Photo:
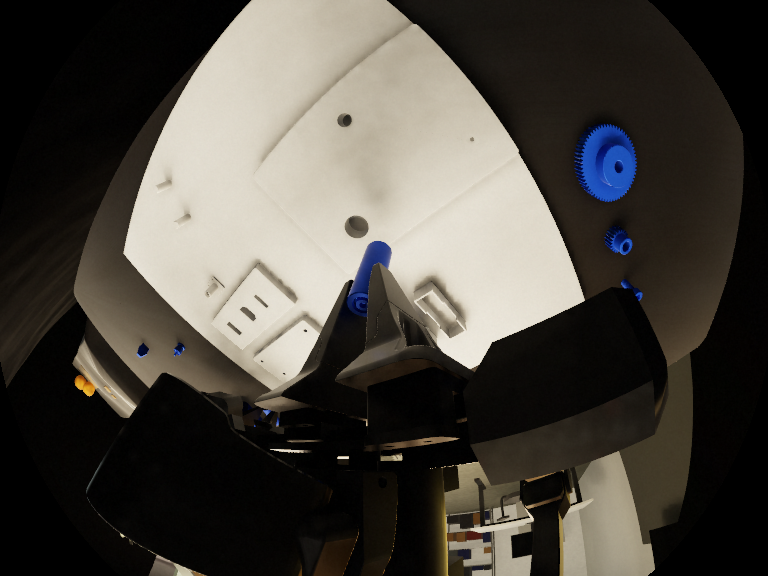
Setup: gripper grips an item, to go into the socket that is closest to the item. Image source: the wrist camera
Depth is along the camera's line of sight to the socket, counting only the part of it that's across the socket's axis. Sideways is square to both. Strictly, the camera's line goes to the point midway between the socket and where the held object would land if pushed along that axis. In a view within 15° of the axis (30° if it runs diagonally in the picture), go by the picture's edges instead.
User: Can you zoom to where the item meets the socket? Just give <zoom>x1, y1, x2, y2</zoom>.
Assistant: <zoom>310, 150, 460, 300</zoom>
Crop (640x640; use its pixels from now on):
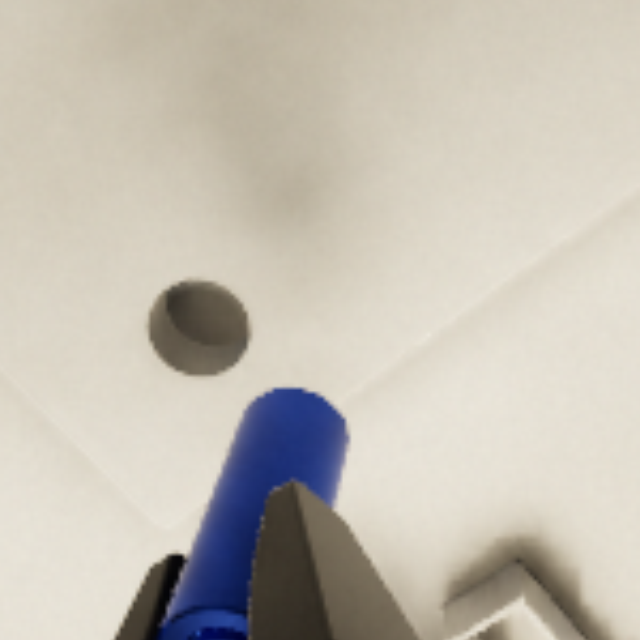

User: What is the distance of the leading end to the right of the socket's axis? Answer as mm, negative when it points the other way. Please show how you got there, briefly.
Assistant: Leading end at [294, 434], socket at [198, 329]
Gap along the axis ≈ 22.8 mm
Pushed straight in, it lands at [310, 373]
Its miss has a component of 120.4 px to the right
Scale that way ≈ 6.18 px/mm
Offset = 120.4 / 6.18 = 19.5 mm
Answer: 19.5

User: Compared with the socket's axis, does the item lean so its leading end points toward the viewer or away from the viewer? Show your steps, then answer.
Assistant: If it were straight, the item would be seen about 27° from end-on
It's seen about 33° from end-on
Its rear end leans 33 - 27 = 6° away from the viewer, so its leading end points toward the viewer
Answer: toward

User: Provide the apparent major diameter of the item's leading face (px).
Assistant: 112 px

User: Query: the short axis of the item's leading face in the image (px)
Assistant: 93 px

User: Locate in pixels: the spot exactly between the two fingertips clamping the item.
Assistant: [247, 546]

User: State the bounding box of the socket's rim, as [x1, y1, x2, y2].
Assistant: [147, 279, 249, 376]

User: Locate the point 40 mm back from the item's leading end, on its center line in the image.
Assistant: [240, 613]

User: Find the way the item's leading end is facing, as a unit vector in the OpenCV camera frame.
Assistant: [0.14, -0.63, 0.76]

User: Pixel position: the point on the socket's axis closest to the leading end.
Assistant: [168, 385]
